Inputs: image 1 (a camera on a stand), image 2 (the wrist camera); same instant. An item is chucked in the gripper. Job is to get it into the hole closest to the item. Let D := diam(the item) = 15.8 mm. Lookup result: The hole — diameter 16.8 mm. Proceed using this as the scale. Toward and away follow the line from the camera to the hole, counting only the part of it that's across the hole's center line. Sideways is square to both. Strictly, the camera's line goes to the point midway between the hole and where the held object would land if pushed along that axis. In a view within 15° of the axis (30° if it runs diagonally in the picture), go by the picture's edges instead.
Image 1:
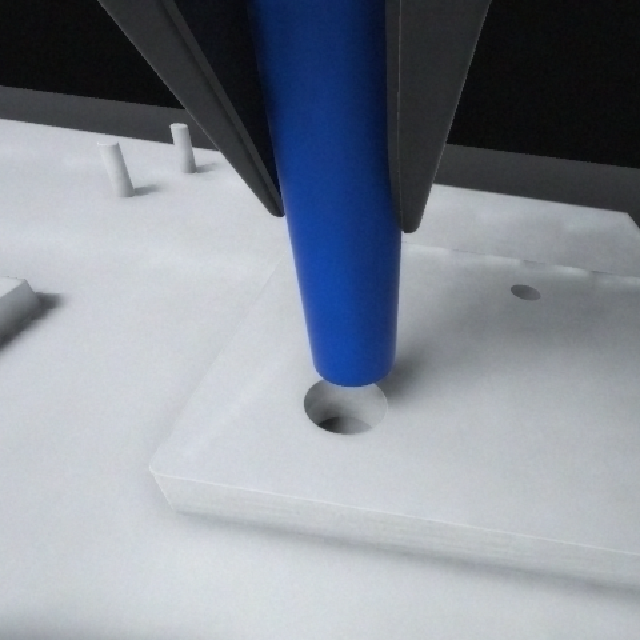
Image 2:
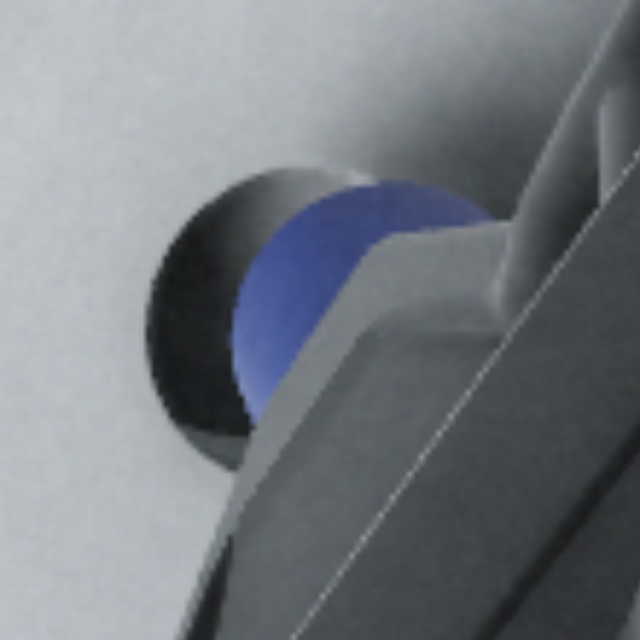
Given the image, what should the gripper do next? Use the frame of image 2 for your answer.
Swing the item's rear end 8° toward the top of the picture and 3° to the far side, pivoting on its leading end. Move the item 1.9 mm toward the bottom of the picture. Then slide it straight in.
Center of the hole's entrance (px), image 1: (346, 402)
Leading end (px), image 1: (354, 357)
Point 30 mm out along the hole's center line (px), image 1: (353, 262)
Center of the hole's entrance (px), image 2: (305, 326)
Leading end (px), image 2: (386, 333)
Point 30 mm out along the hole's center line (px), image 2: (479, 436)
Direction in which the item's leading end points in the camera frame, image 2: [-0.11, -0.18, 0.98]
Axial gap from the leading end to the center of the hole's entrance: 10.6 mm
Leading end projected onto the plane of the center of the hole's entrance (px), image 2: (330, 301)
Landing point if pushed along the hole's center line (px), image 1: (351, 397)
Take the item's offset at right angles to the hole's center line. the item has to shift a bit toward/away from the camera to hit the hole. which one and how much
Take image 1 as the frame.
toward, 1.6 mm
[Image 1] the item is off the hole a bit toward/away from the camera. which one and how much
away, 1.6 mm
